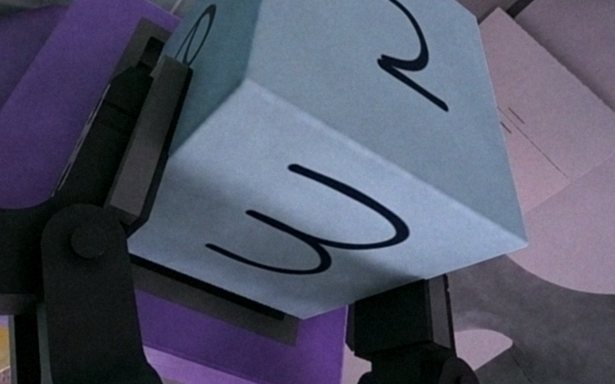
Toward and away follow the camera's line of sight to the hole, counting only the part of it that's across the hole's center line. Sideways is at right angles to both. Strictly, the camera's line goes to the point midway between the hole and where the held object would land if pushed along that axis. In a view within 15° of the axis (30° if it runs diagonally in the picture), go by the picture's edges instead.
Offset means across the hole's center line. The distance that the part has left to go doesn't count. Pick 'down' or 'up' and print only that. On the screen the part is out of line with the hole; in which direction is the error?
down
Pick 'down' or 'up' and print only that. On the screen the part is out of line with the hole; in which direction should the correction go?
up
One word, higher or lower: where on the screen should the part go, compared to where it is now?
higher
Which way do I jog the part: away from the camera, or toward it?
toward
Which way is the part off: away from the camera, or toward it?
away
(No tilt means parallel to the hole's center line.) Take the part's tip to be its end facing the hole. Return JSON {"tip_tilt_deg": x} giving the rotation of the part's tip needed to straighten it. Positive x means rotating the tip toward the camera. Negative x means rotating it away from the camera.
{"tip_tilt_deg": -5}
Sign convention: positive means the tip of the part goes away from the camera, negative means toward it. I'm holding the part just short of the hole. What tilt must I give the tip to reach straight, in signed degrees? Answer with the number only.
5
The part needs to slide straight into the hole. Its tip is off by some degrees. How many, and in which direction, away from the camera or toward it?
5 degrees, toward the camera.
